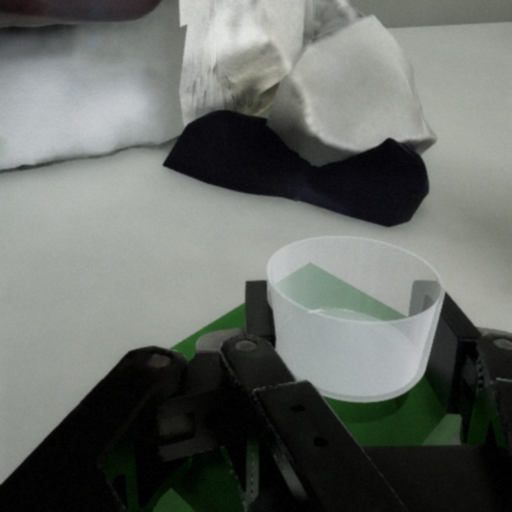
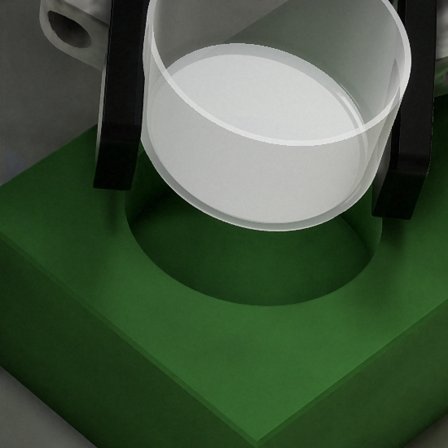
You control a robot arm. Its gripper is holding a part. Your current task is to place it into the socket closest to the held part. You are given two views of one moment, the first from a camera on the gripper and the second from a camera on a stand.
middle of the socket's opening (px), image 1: [334, 362]
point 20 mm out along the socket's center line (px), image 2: [260, 130]
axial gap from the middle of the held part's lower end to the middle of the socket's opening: 11 mm
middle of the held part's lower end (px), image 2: [256, 138]
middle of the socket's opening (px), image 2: [253, 208]
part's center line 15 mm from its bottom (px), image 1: [349, 310]
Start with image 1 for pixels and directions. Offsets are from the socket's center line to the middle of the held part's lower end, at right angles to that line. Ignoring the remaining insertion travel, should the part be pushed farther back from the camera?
Yes.
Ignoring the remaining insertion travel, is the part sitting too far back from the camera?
No.
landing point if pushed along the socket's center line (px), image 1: [338, 379]
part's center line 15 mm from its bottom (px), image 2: [268, 85]
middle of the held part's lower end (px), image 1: [344, 353]
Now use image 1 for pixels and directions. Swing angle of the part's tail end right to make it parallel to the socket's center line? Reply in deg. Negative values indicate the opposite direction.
6
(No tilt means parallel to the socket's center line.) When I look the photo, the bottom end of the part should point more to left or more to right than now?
left
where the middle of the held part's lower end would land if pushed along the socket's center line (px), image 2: [252, 179]
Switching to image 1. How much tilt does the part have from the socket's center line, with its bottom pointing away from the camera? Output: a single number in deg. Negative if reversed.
-4
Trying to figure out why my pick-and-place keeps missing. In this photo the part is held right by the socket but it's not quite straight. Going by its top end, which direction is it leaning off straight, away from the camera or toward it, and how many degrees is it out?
Away from the camera, 4°
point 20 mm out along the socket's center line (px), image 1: [346, 312]
